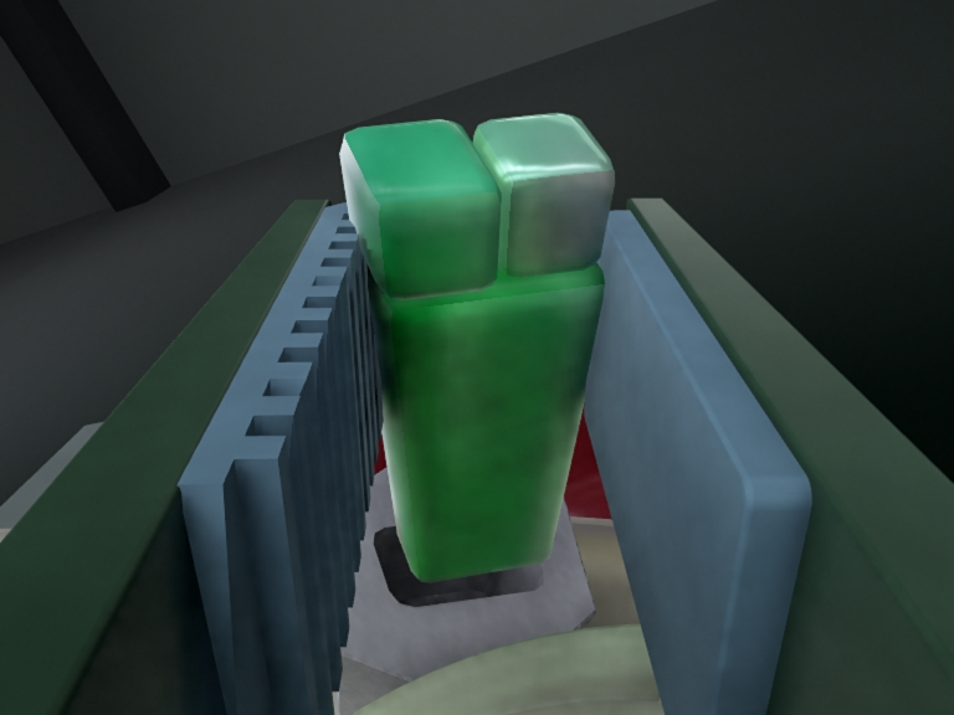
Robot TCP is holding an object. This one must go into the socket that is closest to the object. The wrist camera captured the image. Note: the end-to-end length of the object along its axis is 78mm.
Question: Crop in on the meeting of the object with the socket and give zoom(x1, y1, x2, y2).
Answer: zoom(250, 185, 780, 715)
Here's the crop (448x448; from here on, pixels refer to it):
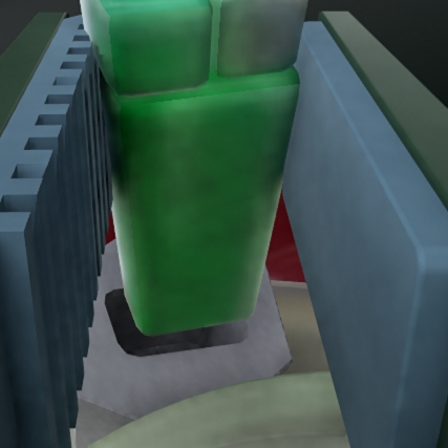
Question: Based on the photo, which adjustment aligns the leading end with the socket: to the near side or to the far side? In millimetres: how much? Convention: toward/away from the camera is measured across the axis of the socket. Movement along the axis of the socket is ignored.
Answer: 1.0 mm to the near side
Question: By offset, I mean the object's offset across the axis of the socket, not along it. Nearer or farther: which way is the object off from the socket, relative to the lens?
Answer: Farther
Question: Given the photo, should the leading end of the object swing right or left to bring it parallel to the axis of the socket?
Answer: left
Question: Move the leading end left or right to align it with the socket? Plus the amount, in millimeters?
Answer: 1.6 mm left
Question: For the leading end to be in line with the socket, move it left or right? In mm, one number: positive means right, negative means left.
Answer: -1.6
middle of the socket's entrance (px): (176, 315)
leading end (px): (188, 306)
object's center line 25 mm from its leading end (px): (193, 241)
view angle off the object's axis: 23 degrees
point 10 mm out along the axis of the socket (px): (183, 293)
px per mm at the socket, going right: 5.4
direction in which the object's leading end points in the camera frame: [-0.03, 0.59, 0.81]
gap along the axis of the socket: 3.2 mm
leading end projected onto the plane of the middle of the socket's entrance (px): (186, 313)
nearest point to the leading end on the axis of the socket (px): (178, 309)
